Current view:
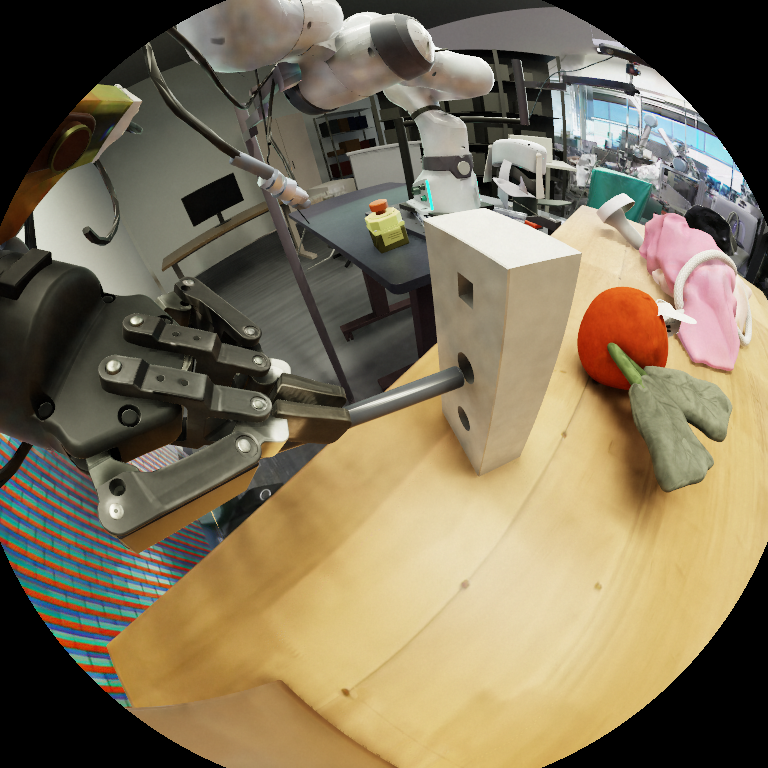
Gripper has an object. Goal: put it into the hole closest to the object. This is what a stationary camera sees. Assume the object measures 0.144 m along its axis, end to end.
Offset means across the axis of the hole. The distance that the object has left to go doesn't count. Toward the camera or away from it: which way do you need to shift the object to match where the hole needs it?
Toward

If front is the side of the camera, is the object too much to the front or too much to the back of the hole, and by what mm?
Too much to the back, 2.3 mm.

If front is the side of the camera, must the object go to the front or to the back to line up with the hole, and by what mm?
To the front, 2.3 mm.

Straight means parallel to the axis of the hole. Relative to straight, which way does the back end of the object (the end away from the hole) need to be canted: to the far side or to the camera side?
Camera side

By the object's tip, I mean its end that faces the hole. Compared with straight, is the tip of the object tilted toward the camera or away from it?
The tip is tilted 5.4° toward the camera.

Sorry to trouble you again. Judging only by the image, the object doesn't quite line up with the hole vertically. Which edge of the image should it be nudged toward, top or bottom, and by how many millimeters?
Top, 2.5 mm

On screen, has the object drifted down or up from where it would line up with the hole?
Down

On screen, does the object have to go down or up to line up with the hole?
Up
